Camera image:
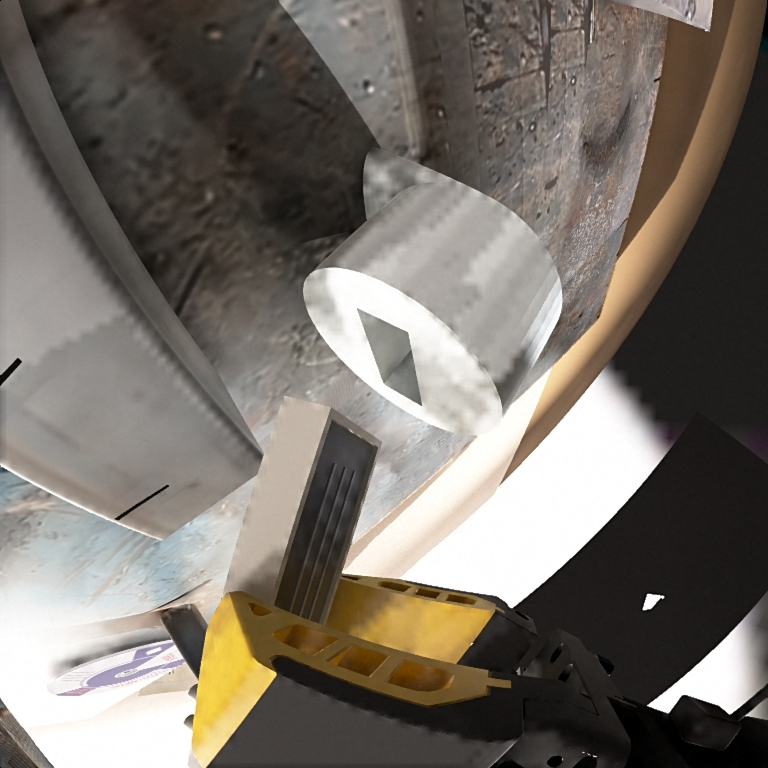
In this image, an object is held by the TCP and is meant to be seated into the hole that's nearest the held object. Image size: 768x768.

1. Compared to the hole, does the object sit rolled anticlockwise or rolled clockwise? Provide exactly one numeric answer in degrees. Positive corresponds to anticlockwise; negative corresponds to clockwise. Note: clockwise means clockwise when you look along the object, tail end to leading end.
+3
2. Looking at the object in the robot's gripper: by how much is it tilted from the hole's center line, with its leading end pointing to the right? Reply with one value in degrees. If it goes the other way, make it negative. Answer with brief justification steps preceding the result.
Leading end at [339, 422]
50 mm back along its center line: [289, 583]
If it were straight, that would be at [234, 556]
The difference has a component of 60.3 px to the right
At about 3.52 px/mm, that's 60.3 / 3.52 = 17.1 mm
Its tail end leans asin(17.1 / 50) = 20° that way, so its leading end points to the left
=> -20
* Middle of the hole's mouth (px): [393, 363]
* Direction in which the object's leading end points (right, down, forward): [0.29, -0.92, 0.26]
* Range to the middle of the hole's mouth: 11.3 cm
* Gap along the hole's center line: 23.8 mm
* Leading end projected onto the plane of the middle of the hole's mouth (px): [387, 361]
